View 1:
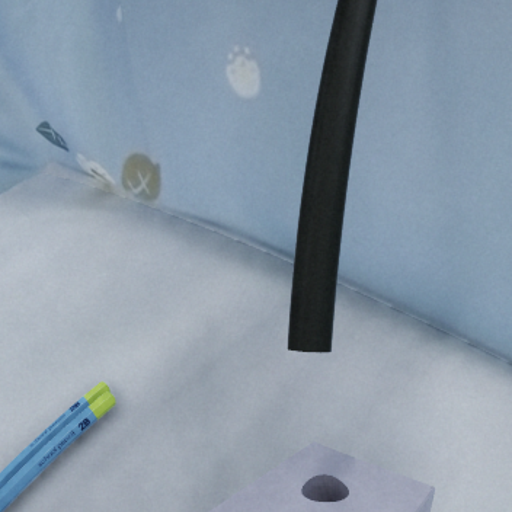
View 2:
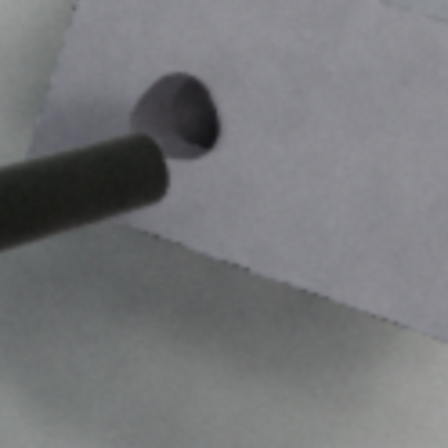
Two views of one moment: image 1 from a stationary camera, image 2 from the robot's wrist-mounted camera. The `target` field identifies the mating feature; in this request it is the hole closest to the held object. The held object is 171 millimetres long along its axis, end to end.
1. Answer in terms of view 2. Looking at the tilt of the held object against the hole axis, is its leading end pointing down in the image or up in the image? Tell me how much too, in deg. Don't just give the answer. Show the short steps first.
Leading end at (134,171)
20 mm back along its center line: (37,198)
If it were straight, that would be at (74,187)
The difference has a component of 13.0 px down in the image
At about 11.34 px/mm, that's 13.0 / 11.34 = 1.1 mm
Its back end leans asin(1.1 / 20) = 3° that way, so its leading end points up in the image
=> 3 deg up

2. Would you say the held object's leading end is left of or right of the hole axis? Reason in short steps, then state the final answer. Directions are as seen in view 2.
Leading end at (134,171), hole at (175,118)
Gap along the axis ≈ 28.9 mm
Pushed straight in, it lands at (205,151)
Its miss has a component of 30.4 px right
Scale that way ≈ 9.63 px/mm
Offset = 30.4 / 9.63 = 3.2 mm
=> Right

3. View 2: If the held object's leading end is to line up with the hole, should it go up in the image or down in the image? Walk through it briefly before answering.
Leading end at (134,171), hole at (175,118)
Gap along the axis ≈ 28.9 mm
Pushed straight in, it lands at (205,151)
Its miss has a component of 31.3 px down in the image
Scale that way ≈ 9.46 px/mm
Offset = 31.3 / 9.46 = 3.3 mm
=> Up

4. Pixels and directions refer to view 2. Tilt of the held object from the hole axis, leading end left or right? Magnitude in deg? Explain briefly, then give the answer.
Leading end at (134,171)
20 mm back along its center line: (37,198)
If it were straight, that would be at (74,187)
The difference has a component of 37.7 px left
At about 11.25 px/mm, that's 37.7 / 11.25 = 3.4 mm
Its back end leans asin(3.4 / 20) = 10° that way, so its leading end points right
=> 10 deg right

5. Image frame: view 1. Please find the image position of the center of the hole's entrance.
(325,488)

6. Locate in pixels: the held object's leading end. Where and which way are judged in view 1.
(309,349)

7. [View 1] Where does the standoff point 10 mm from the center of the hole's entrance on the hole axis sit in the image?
(327,445)

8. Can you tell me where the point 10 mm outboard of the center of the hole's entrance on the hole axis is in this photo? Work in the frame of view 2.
(151,123)

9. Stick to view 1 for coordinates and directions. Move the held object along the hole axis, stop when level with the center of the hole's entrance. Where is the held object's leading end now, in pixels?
(304,494)

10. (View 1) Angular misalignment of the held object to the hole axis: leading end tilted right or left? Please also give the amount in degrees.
0 deg

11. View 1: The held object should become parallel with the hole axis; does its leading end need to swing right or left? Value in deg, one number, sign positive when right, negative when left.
0
